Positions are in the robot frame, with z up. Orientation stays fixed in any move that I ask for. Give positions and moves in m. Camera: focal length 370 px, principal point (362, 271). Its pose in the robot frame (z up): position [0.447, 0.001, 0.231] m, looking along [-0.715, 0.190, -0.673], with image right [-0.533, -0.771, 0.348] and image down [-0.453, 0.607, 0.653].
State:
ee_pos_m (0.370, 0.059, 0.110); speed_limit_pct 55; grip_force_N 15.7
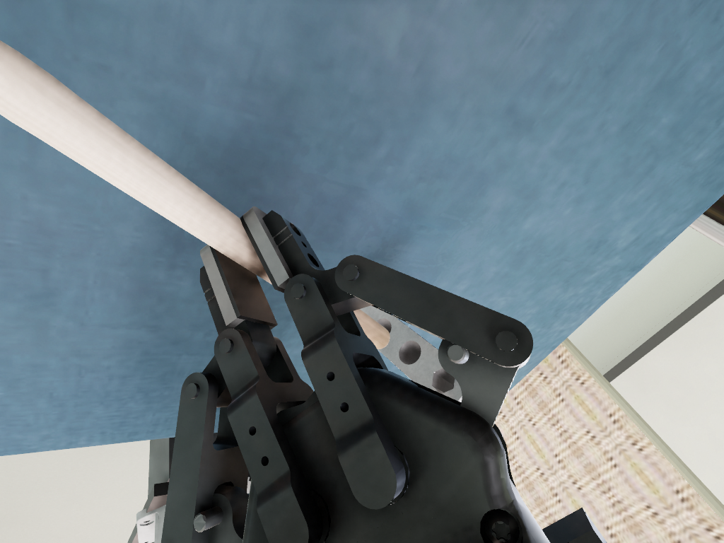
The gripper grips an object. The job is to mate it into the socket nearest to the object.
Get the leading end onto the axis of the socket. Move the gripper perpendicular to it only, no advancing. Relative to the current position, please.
(0.000, -0.005, 0.003)

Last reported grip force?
15.7 N
